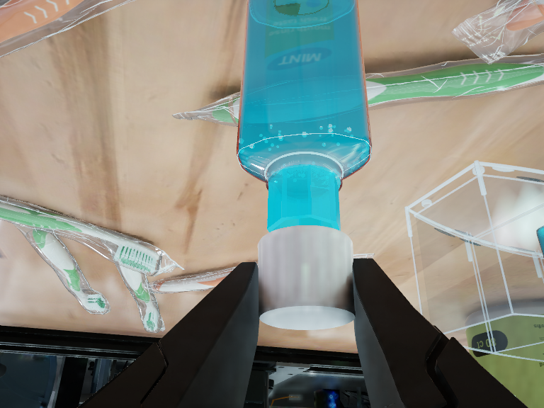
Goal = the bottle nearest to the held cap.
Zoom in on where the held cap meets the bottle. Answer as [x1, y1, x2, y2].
[250, 150, 440, 340]
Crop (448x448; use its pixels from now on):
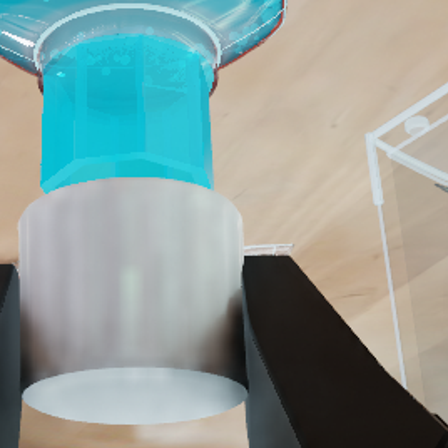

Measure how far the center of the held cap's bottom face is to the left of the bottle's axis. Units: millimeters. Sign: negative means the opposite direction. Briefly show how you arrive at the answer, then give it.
Leading end at x=129, y=223, bottle at x=127, y=192
Gap along the axis ≈ 2.4 mm
Pushed straight on, it lands at x=129, y=202
Its miss has a component of 1.3 px right
Scale that way ≈ 9.67 px/mm
Offset = 1.3 / 9.67 = 0.1 mm
Final answer: -0.1

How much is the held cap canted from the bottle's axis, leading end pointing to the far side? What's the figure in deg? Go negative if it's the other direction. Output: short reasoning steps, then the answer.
Leading end at x=129, y=223
10 mm back along its center line: x=132, y=316
If it were straight, that would be at x=130, y=316
The difference has a component of 0.7 px to the far side
At about 3.35 px/mm, that's 0.7 / 3.35 = 0.2 mm
Its back end leans asin(0.2 / 10) = 1° that way, so its leading end points to the near side
Final answer: -1

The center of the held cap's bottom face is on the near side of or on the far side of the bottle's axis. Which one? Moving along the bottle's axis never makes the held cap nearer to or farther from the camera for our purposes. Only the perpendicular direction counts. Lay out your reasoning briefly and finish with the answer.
Leading end at x=129, y=223, bottle at x=127, y=192
Gap along the axis ≈ 2.4 mm
Pushed straight on, it lands at x=129, y=202
Its miss has a component of 10.3 px to the far side
Scale that way ≈ 4.14 px/mm
Offset = 10.3 / 4.14 = 2.5 mm
Final answer: Far side

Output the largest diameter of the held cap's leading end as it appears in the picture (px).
223 px

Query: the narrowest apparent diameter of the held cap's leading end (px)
88 px

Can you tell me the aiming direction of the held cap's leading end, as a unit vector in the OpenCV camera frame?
[0.01, -0.88, 0.47]

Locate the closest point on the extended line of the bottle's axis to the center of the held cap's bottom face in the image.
x=127, y=213
